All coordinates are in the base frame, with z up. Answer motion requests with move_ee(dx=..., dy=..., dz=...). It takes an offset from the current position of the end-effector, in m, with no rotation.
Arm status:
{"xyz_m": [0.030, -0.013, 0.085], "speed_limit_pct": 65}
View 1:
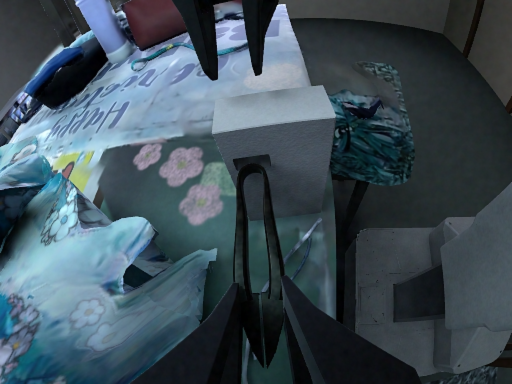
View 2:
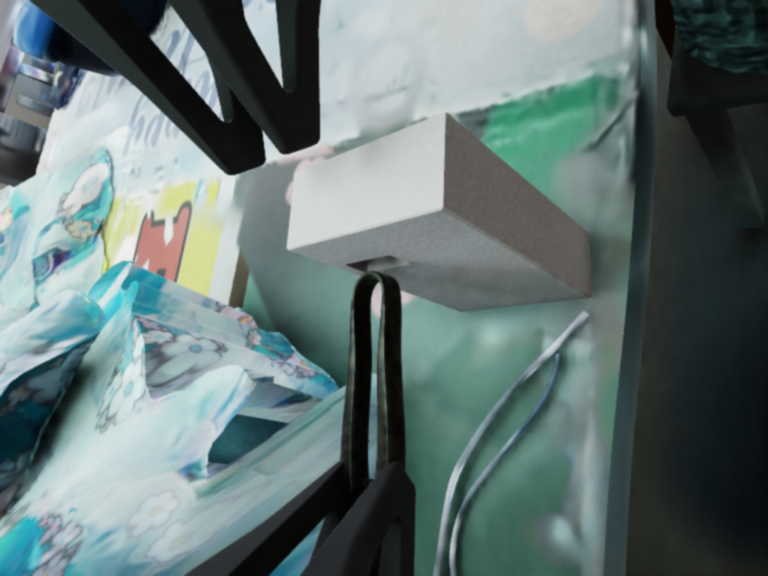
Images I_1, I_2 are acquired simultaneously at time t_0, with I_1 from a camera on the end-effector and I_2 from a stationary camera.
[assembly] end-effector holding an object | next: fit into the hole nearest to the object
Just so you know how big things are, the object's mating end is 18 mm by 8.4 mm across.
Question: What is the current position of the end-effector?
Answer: [0.030, -0.013, 0.085]
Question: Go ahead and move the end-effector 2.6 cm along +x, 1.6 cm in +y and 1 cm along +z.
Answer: move_ee(dx=0.026, dy=0.016, dz=0.010)
